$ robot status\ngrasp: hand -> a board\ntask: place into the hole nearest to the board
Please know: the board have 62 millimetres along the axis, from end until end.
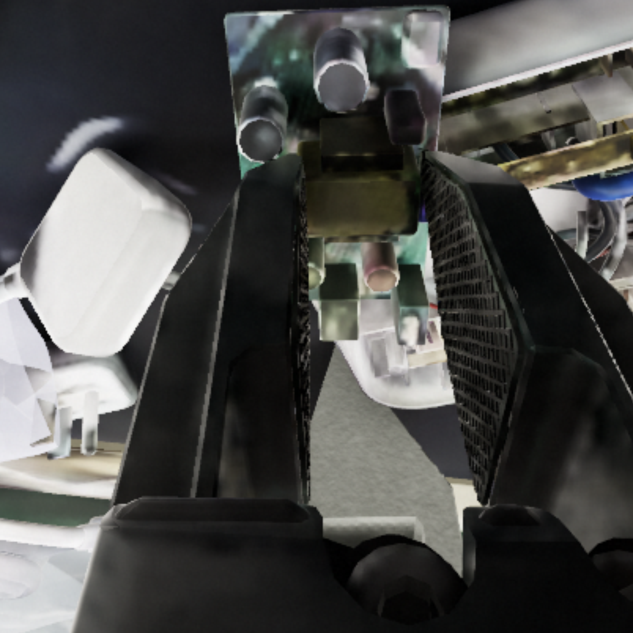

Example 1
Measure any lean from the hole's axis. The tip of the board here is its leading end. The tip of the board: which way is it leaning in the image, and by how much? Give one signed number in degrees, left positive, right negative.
2°

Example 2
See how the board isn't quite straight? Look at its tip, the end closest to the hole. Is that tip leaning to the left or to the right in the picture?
Left
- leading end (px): (339, 320)

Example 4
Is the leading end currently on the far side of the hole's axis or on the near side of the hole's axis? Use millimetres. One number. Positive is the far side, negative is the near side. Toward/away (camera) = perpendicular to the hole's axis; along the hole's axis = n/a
22.4

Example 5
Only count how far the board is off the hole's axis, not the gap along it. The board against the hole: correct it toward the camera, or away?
toward the camera
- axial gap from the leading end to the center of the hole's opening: 63.9 mm
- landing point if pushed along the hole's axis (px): (346, 465)
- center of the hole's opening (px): (346, 558)

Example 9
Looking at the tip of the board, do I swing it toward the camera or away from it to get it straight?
Away

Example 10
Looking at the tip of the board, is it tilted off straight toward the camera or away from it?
Toward
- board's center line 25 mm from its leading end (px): (338, 222)
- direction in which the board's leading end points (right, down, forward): [0.04, 0.84, 0.55]
